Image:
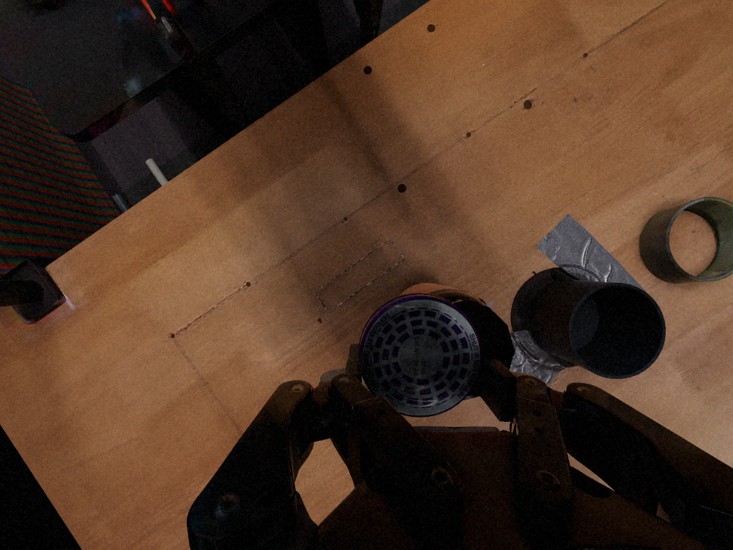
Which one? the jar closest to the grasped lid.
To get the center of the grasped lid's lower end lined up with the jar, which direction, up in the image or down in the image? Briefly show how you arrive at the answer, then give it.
Leading end at [417, 352], jar at [464, 350]
Gap along the axis ≈ 13.3 mm
Pushed straight on, it lands at [414, 345]
Its miss has a component of 4.4 px up in the image
Scale that way ≈ 1.64 px/mm
Offset = 4.4 / 1.64 = 2.7 mm
=> down

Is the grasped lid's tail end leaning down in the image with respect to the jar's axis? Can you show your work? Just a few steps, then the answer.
Leading end at [417, 352]
10 mm back along its center line: [421, 358]
If it were straight, that would be at [420, 357]
The difference has a component of 0.9 px down in the image
At about 1.9 px/mm, that's 0.9 / 1.9 = 0.5 mm
Its tail end leans asin(0.5 / 10) = 3° that way, so its leading end points up in the image
=> yes
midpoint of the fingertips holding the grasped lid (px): [413, 356]
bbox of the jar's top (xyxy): [414, 301, 513, 399]
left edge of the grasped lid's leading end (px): [357, 352]
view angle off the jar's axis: 23°
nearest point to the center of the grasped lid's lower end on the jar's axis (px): [471, 357]
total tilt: 3°
